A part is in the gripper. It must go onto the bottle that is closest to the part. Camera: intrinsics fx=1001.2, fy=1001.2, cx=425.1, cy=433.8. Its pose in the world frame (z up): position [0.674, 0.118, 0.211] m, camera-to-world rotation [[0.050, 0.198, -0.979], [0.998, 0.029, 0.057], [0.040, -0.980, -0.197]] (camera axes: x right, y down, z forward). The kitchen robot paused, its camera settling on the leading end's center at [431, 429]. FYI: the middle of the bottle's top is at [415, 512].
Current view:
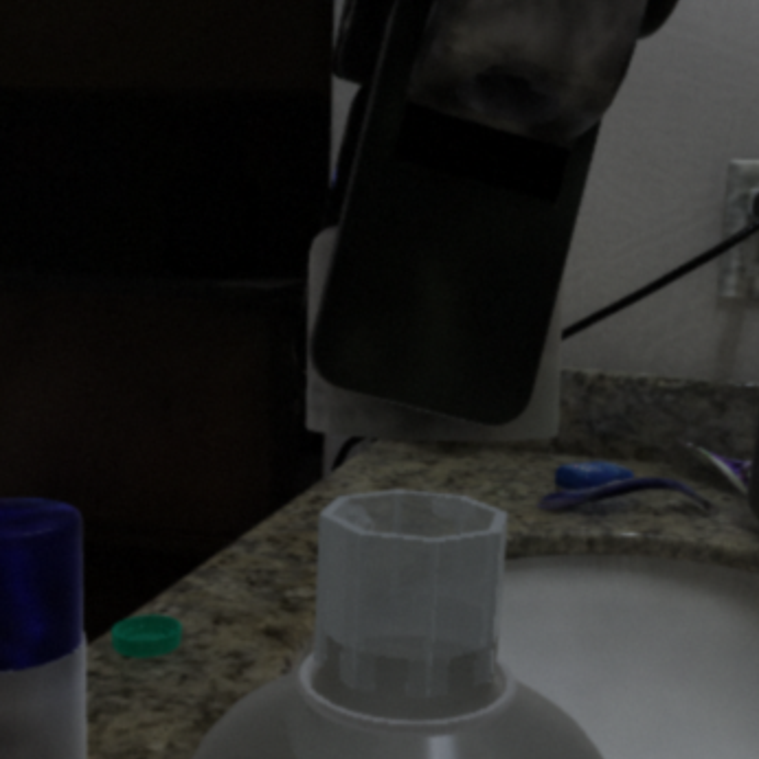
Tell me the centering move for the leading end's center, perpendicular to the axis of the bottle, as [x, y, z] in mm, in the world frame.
[-5.3, -1.2, 0.0]
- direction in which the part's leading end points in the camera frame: [-0.03, 1.00, 0.08]
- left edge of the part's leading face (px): [306, 426]
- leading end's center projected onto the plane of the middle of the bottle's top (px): [427, 524]
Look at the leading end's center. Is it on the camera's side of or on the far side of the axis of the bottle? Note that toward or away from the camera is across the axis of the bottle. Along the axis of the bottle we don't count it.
camera's side
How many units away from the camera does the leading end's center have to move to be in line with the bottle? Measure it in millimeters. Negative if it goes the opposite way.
5.2
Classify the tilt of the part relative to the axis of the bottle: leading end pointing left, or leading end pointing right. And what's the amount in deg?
1° right
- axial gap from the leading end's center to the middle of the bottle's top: 11.3 mm
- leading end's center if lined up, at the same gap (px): [419, 420]
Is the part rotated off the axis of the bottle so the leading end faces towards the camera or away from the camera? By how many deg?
7° towards
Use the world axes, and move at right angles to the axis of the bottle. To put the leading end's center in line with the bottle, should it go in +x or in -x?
-x
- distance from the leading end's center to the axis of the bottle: 5.4 mm
